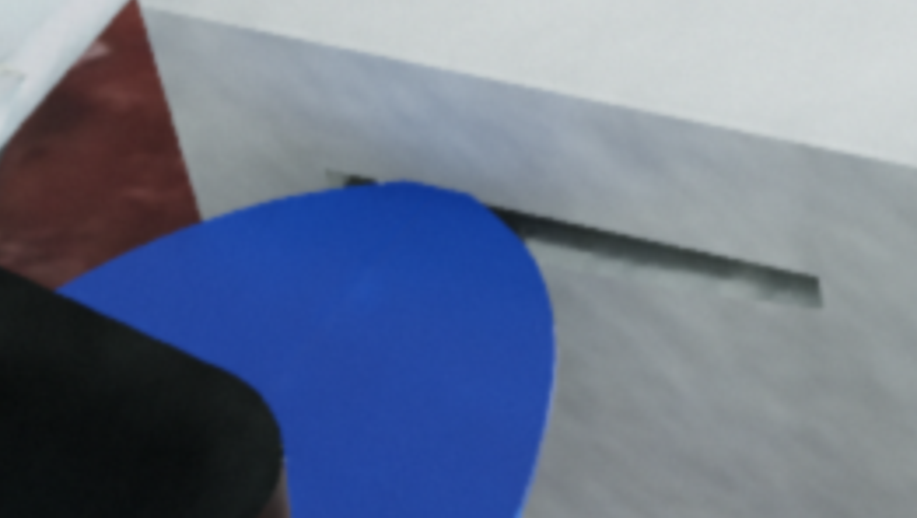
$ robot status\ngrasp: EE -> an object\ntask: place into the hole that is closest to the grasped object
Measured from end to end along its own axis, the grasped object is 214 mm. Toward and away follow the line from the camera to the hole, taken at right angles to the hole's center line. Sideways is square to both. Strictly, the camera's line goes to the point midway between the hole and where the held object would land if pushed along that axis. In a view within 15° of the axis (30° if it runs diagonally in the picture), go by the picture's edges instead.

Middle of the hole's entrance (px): (571, 246)
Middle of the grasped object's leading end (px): (438, 192)
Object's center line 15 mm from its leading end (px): (346, 298)
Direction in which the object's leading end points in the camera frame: [0.48, -0.56, 0.67]
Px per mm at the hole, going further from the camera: 7.5
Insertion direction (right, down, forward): [0.47, -0.64, 0.61]
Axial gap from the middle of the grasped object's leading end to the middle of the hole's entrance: 2 mm
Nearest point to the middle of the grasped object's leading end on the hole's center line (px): (562, 259)
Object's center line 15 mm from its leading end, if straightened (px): (348, 312)
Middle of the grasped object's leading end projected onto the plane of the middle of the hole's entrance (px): (447, 179)
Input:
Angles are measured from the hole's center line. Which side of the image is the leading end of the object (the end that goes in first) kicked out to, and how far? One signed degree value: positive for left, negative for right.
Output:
-3°
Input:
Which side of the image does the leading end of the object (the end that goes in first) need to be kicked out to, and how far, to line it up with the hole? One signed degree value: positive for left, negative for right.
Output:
3°
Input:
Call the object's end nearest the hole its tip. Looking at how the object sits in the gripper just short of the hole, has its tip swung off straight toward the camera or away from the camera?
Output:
Its tip has swung 5° away from the camera.
